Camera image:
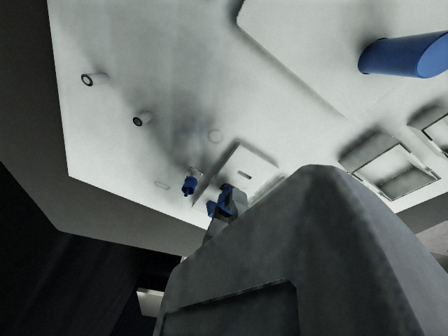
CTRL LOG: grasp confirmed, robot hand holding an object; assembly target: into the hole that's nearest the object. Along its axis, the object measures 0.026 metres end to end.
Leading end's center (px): (230, 190)
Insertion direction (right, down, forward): [0.08, -0.60, 0.80]
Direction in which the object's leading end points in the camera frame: [0.14, -0.58, 0.80]
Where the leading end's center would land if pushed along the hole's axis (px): (230, 189)

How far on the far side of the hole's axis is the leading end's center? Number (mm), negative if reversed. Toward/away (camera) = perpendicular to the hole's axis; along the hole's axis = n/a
0

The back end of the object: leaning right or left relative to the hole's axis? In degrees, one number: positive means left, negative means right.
+3

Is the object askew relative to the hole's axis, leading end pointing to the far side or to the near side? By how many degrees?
1° to the far side
